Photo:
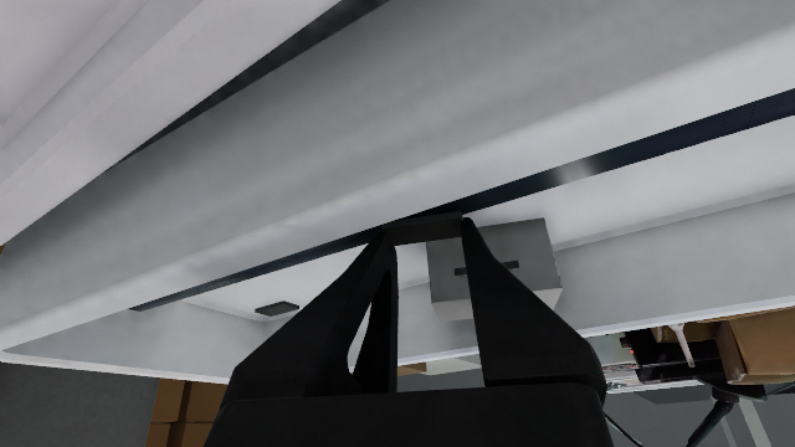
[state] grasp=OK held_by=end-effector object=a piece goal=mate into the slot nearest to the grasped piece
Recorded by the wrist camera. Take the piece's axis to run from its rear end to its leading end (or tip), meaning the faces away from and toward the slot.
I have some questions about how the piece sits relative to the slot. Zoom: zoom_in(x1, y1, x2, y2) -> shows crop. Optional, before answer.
zoom_in(290, 90, 570, 370)
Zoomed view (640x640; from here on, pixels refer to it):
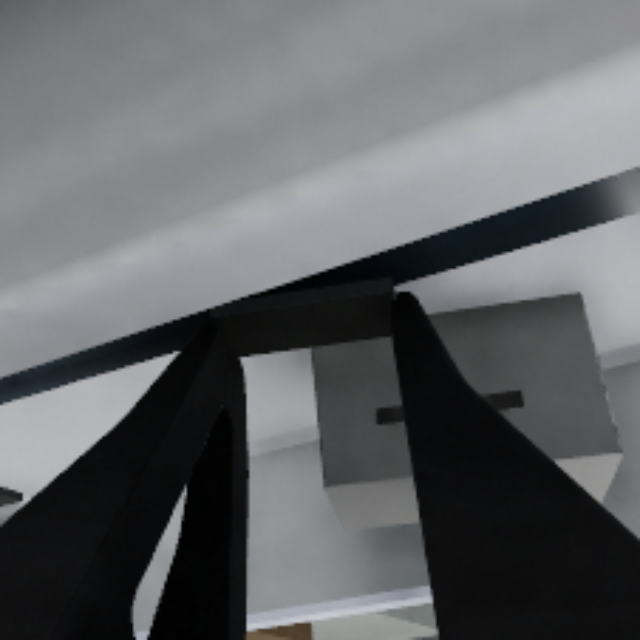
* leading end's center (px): (316, 340)
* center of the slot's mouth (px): (447, 407)
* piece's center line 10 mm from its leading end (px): (305, 312)
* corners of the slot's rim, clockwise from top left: (373, 409), (521, 390), (524, 406), (375, 425)
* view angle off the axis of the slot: 21 degrees
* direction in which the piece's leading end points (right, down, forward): [0.23, 0.46, 0.86]
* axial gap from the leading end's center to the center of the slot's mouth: 38.7 mm
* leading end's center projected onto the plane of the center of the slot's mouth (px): (344, 422)

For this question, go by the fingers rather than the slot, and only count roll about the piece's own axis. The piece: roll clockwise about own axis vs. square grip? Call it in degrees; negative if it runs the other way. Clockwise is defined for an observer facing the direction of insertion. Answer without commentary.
-1
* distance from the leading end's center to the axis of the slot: 20.5 mm
